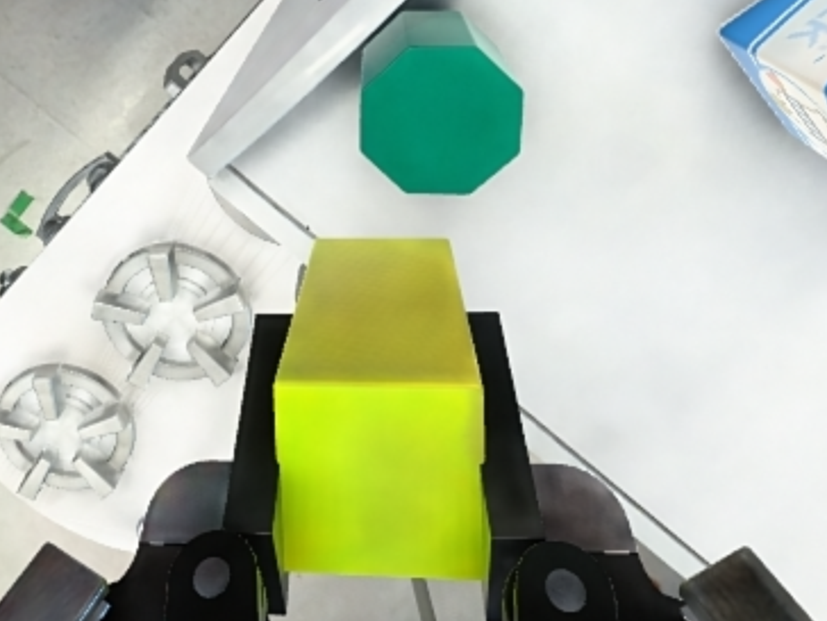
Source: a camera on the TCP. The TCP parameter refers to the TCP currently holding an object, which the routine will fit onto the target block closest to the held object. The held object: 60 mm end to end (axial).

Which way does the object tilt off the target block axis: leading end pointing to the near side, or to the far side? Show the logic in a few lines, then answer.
Leading end at (383, 300)
50 mm back along its center line: (381, 438)
If it were straight, that would be at (386, 485)
The difference has a component of 44.0 px to the near side
At about 5.4 px/mm, that's 44.0 / 5.4 = 8.1 mm
Its back end leans asin(8.1 / 50) = 9° that way, so its leading end points to the far side
So: far side

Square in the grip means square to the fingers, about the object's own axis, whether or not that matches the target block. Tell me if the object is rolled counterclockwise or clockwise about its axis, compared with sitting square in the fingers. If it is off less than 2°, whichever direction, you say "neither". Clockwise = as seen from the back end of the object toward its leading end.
neither

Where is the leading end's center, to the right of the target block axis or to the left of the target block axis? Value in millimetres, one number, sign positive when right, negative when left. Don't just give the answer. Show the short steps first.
Leading end at (383, 300), target block at (441, 124)
Gap along the axis ≈ 19.2 mm
Pushed straight on, it lands at (382, 255)
Its miss has a component of 71.9 px left
Scale that way ≈ 4.2 px/mm
Offset = 71.9 / 4.2 = 17.1 mm
So: -17.1

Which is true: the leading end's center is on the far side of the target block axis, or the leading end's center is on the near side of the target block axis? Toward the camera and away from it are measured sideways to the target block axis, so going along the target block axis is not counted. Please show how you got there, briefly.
Leading end at (383, 300), target block at (441, 124)
Gap along the axis ≈ 19.2 mm
Pushed straight on, it lands at (382, 255)
Its miss has a component of 125.3 px to the far side
Scale that way ≈ 3.86 px/mm
Offset = 125.3 / 3.86 = 32.5 mm
So: far side
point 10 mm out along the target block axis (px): (445, 141)
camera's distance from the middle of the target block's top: 18.1 cm
